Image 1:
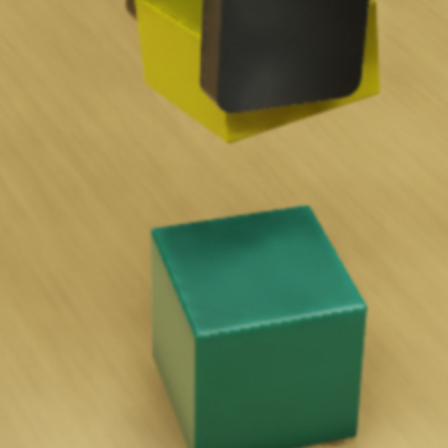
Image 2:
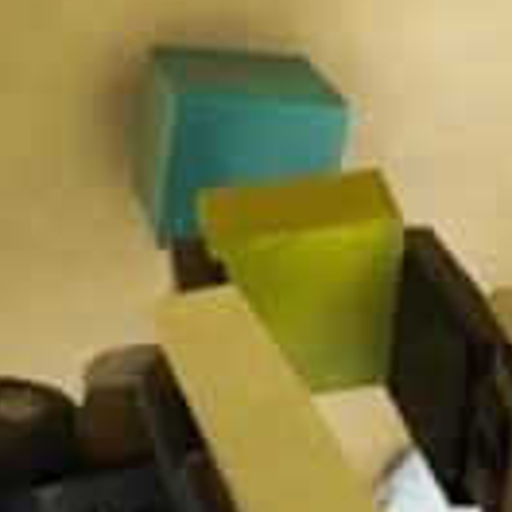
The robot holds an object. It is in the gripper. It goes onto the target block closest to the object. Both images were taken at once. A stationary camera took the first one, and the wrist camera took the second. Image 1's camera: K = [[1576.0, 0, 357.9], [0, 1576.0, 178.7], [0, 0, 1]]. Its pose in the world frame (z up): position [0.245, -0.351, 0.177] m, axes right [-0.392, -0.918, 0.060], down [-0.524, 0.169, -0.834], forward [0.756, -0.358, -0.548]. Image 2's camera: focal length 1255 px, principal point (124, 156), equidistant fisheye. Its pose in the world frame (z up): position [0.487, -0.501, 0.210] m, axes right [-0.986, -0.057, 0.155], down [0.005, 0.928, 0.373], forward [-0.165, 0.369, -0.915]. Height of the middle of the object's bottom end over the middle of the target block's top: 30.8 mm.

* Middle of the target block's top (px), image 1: (256, 265)
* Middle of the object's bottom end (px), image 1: (261, 89)
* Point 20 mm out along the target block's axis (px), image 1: (259, 159)
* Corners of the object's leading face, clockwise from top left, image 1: (143, 85), (290, 40), (382, 94), (228, 146)
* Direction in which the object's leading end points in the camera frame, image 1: [0.04, 0.88, 0.48]
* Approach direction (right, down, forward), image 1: [-0.06, 0.83, 0.55]
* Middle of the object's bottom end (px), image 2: (295, 259)
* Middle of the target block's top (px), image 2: (254, 179)
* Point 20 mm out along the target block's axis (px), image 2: (288, 231)
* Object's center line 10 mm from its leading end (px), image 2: (306, 297)
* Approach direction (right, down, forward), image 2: [-0.15, -0.37, 0.91]
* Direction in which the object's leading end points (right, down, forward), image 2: [-0.04, -0.43, 0.90]
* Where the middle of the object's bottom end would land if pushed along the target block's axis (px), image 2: (242, 174)
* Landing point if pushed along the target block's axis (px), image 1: (256, 257)

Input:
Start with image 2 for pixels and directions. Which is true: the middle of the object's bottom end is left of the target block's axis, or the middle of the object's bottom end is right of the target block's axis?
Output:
Left

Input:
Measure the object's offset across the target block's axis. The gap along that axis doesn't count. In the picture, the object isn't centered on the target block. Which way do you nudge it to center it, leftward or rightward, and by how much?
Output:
Rightward, 2 mm

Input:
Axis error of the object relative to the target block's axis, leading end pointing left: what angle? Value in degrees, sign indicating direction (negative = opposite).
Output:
-7

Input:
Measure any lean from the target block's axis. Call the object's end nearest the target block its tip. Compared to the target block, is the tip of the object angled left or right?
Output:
Right.

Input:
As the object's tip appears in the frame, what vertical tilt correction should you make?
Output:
Tip tilted down

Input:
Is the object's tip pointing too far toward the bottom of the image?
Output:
No

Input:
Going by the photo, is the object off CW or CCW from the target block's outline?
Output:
It's off 14° CCW.

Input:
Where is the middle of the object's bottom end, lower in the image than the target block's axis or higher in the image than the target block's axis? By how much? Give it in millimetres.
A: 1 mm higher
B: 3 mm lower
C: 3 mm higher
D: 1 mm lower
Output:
A
